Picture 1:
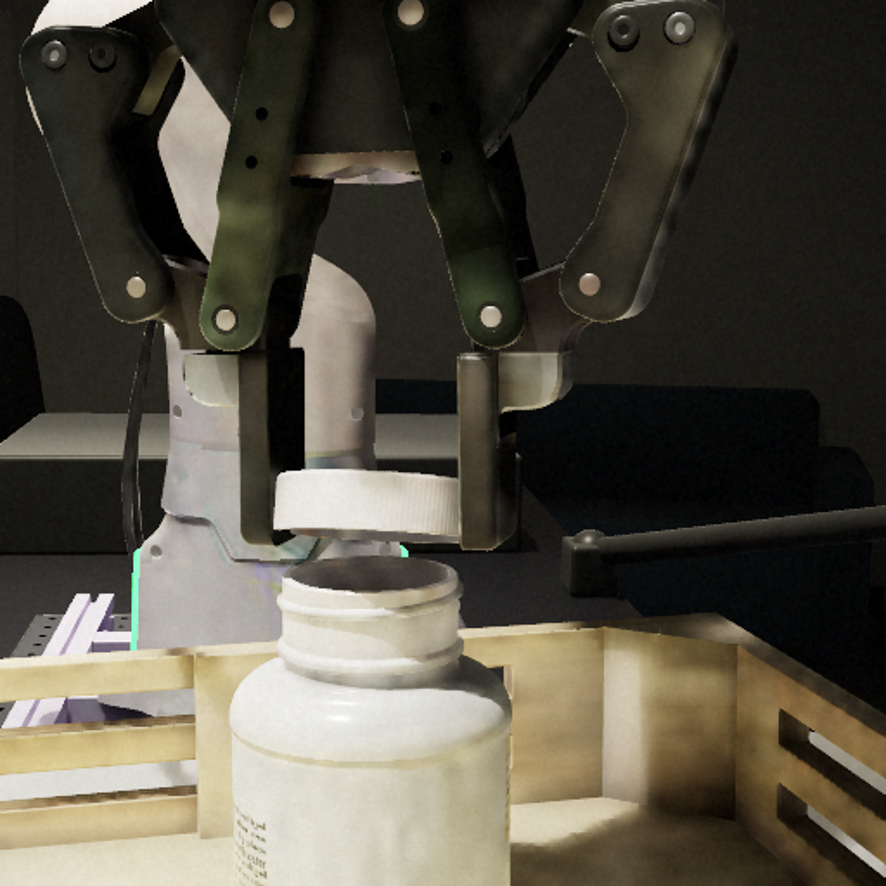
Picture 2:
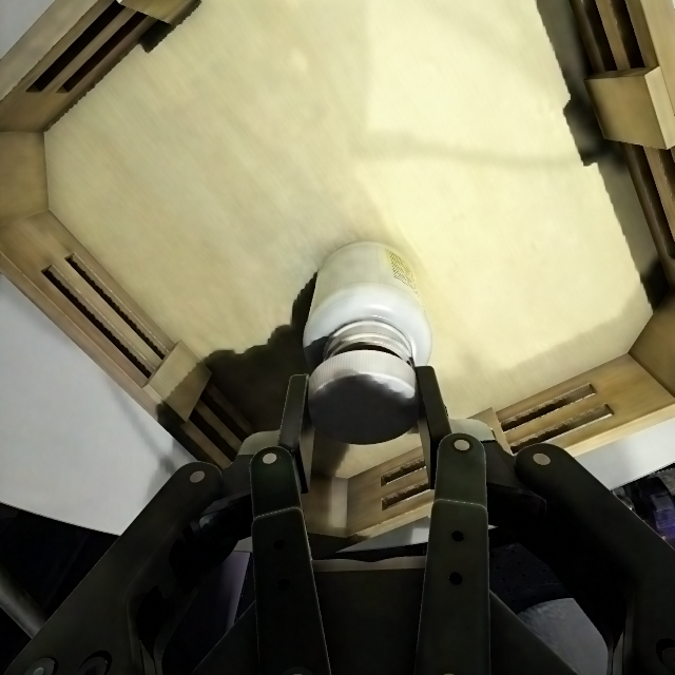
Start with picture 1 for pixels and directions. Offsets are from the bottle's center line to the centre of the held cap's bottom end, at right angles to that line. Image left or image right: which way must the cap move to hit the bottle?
Image left
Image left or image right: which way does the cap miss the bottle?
Image right
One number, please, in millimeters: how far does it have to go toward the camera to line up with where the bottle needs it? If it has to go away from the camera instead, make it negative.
-2 mm
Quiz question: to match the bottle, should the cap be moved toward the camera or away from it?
Away from it
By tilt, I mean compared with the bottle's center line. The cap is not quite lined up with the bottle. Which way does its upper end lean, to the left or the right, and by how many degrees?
To the right, 3.5°
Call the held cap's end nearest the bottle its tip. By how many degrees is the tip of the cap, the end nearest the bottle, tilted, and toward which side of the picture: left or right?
3.5° to the left
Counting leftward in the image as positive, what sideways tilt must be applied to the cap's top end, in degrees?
3.5°
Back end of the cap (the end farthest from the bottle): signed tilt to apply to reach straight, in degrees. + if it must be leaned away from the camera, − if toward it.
-14.3°
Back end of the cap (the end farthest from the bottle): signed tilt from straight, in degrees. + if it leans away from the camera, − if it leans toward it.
14.3°
